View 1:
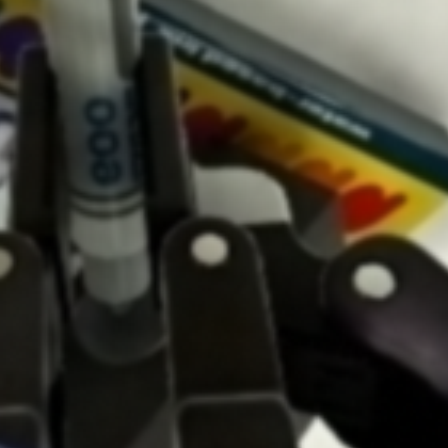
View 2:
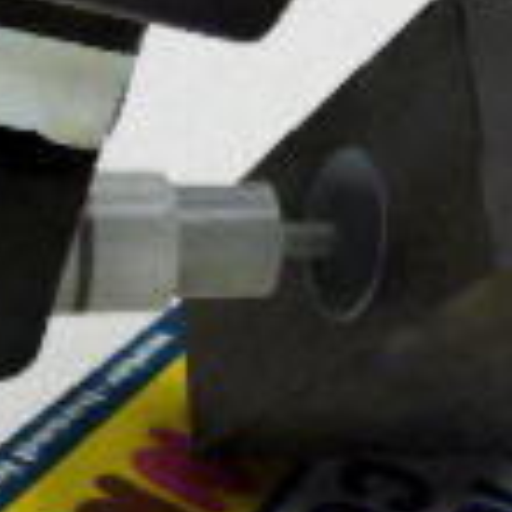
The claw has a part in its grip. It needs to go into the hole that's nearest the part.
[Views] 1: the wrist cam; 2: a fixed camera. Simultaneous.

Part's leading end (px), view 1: (120, 311)
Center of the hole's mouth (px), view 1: (123, 316)
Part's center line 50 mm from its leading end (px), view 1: (95, 70)
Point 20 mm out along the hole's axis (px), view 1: (102, 240)
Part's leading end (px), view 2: (337, 238)
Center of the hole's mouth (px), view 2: (343, 233)
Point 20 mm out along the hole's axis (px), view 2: (165, 221)
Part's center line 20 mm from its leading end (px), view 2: (149, 241)
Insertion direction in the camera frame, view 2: [0.85, 0.08, 0.52]
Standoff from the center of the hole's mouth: 0.7 mm
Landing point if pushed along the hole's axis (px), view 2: (343, 238)
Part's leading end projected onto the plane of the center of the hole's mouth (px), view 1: (121, 314)
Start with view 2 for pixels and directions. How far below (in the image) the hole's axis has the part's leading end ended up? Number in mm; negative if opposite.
0.5
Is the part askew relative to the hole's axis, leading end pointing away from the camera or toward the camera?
Toward
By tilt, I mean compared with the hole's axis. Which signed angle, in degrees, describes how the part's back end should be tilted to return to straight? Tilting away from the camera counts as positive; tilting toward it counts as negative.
-9°
